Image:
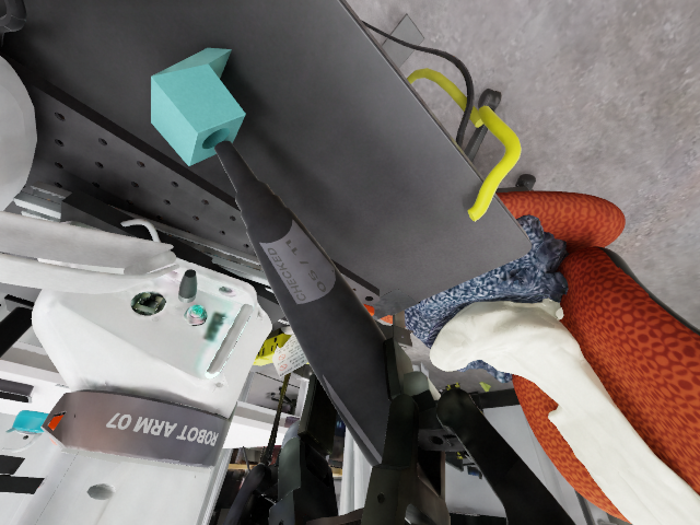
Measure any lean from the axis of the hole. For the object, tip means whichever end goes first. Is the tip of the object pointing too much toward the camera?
No
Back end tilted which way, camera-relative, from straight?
Toward the camera.
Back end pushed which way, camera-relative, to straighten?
Away from the camera.
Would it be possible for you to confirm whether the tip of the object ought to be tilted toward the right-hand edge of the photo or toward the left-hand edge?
It ought to be tilted toward the left-hand edge.
